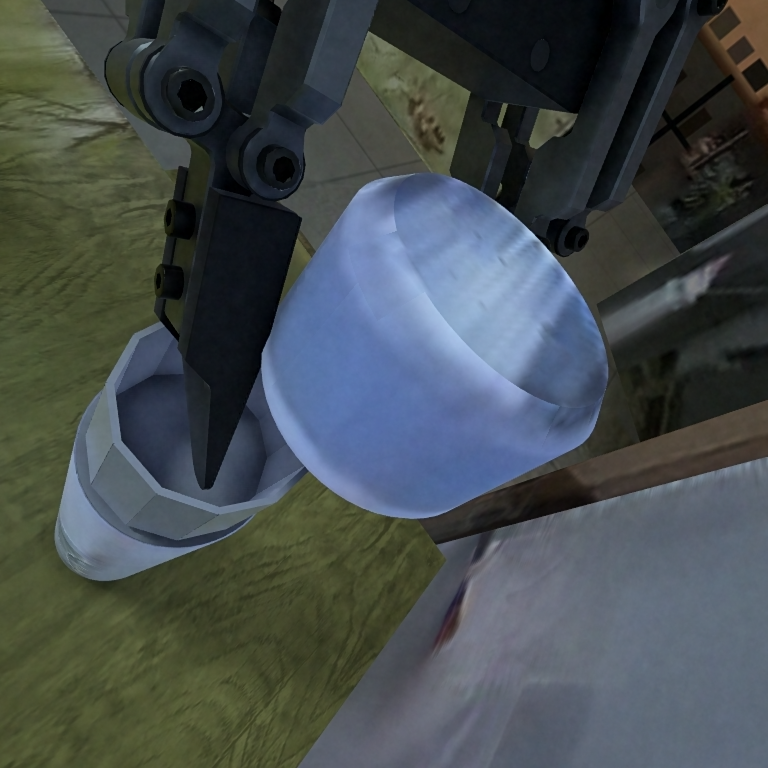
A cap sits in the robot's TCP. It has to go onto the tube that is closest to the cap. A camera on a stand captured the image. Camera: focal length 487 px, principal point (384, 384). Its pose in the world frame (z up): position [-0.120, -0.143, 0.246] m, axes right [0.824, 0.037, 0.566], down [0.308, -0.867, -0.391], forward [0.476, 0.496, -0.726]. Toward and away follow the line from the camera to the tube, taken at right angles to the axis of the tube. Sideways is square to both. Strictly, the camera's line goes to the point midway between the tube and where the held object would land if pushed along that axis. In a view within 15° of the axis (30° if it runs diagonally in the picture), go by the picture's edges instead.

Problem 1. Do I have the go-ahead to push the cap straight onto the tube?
No. Tilt the cap's tail end 4° down in the image and 5° toward the camera, pivoting on its lower end. Shift the cap 18 mm up in the image and 14 mm toward the camera. Then slide it straight on.
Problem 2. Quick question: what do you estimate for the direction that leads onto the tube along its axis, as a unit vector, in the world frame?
[0.00, 0.00, -1.00]
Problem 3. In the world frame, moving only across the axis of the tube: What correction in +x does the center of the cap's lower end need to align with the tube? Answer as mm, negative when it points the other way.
-23
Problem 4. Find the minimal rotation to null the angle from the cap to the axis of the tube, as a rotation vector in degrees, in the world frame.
[7, 0, 0]
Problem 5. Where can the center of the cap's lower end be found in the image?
(381, 393)
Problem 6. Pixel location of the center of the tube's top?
(227, 404)
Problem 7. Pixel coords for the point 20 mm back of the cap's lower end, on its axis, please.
(446, 337)
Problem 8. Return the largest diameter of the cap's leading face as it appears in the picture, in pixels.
262
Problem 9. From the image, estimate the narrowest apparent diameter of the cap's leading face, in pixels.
180
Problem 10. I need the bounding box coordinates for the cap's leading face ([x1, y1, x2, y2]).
[258, 290, 477, 521]
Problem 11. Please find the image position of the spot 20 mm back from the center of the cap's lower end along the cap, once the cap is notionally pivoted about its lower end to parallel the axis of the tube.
(447, 348)
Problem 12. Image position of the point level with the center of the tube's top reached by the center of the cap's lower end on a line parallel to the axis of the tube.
(322, 432)
